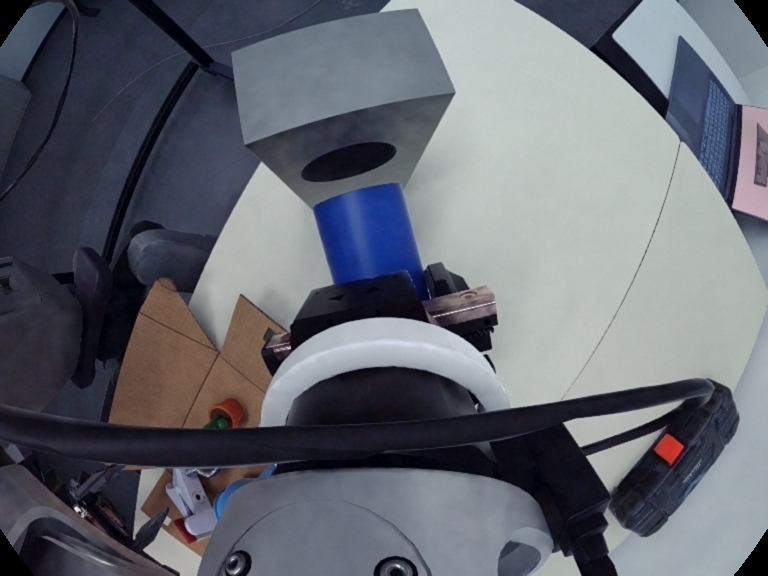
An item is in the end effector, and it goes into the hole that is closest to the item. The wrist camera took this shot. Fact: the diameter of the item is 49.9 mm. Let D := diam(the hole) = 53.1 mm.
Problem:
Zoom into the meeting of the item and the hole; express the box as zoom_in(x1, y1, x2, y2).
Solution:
zoom_in(300, 100, 490, 290)
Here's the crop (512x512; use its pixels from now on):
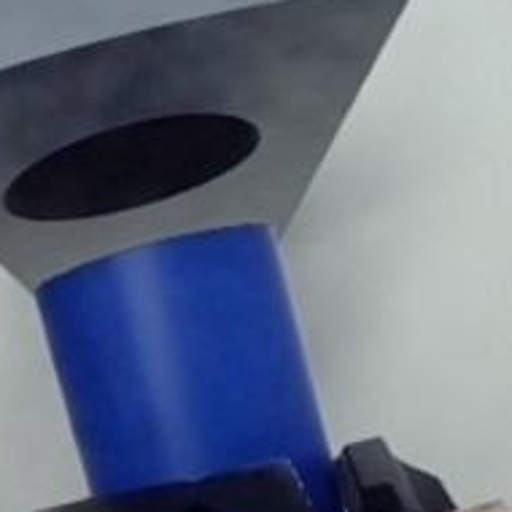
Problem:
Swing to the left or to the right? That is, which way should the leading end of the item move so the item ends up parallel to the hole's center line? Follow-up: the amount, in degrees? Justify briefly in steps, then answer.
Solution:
Leading end at [153, 259]
30 mm back along its center line: [191, 401]
If it were straight, that would be at [192, 401]
The difference has a component of 1.6 px to the left
At about 4.96 px/mm, that's 1.6 / 4.96 = 0.3 mm
Its rear end leans asin(0.3 / 30) = 1° that way, so its leading end points to the right
Answer: Left, 1°
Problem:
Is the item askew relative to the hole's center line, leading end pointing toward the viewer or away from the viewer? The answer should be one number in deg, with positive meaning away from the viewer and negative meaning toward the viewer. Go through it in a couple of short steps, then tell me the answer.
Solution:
If it were straight, the item would be seen about 78° from end-on
It's seen about 83° from end-on
Its rear end leans 83 - 78 = 5° away from the viewer, so its leading end points toward the viewer
Answer: -5
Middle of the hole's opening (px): [132, 172]
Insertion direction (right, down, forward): [-0.27, -0.96, -0.09]
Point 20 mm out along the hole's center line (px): [158, 263]
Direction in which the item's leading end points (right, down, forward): [-0.25, -0.95, -0.18]
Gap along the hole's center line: 17.9 mm
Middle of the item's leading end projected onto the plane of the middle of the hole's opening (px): [130, 179]
